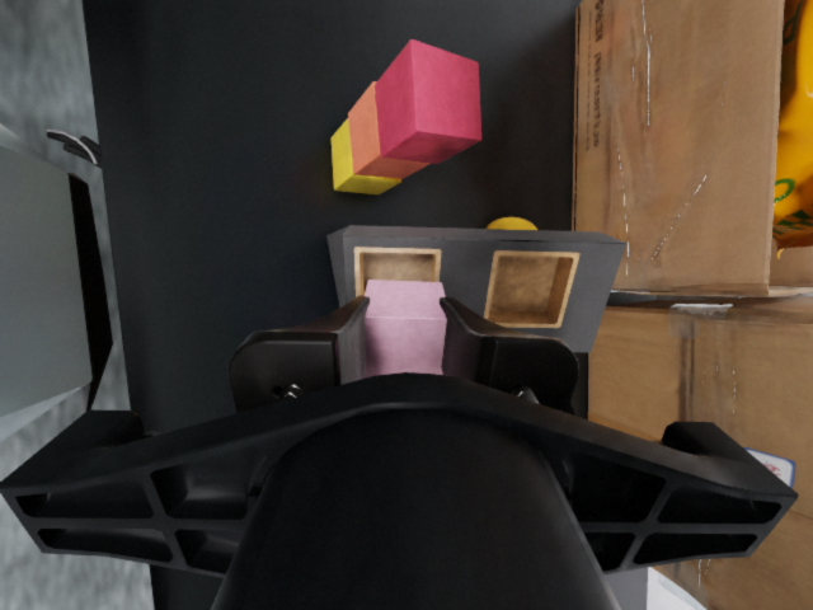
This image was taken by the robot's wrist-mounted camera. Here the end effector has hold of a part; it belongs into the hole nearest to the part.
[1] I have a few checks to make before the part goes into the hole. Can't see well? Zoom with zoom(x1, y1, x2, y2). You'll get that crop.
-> zoom(330, 220, 520, 410)
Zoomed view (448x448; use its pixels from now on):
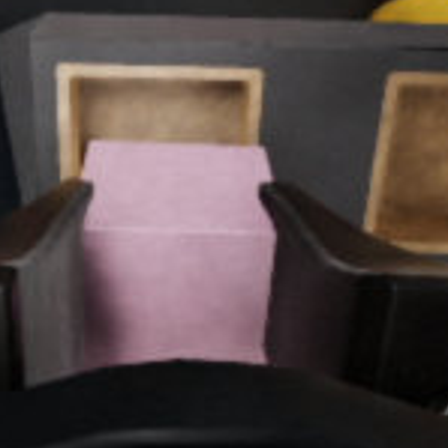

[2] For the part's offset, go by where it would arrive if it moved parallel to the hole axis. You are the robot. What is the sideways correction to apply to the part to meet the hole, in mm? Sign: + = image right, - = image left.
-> -4 mm

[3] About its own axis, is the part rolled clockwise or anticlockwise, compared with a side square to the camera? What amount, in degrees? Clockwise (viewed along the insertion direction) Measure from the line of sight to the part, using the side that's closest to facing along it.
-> 3 deg clockwise

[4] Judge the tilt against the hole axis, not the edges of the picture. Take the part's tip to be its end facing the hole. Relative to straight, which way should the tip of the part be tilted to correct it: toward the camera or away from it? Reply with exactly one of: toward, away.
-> away

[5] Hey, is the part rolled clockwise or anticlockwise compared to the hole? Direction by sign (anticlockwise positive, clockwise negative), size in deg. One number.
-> -1

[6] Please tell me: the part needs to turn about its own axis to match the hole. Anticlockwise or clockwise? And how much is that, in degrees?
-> 1 deg anticlockwise

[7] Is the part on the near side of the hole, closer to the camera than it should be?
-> No

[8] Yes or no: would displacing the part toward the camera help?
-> Yes

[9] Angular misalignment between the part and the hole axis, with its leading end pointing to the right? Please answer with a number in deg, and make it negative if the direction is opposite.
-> -1

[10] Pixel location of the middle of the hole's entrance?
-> [157, 161]

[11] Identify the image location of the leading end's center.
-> [173, 217]

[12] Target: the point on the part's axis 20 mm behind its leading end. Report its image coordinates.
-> [173, 272]

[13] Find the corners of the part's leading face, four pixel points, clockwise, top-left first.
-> [86, 138], [265, 144], [249, 287], [89, 282]

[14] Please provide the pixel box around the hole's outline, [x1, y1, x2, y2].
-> [67, 75, 250, 239]

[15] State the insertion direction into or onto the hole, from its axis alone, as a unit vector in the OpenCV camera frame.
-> [-0.01, -0.43, 0.90]

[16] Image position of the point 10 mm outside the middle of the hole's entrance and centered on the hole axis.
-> [156, 179]

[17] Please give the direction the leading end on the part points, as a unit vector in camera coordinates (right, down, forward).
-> [-0.01, -0.50, 0.87]

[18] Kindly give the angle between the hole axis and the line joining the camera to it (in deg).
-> 22

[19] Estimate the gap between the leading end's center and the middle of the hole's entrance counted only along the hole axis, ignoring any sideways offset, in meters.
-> 0.015

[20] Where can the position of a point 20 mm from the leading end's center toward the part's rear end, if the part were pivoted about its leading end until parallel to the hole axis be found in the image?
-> [172, 266]

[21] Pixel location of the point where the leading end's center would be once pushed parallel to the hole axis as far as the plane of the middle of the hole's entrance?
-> [173, 187]

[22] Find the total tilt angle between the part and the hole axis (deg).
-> 4
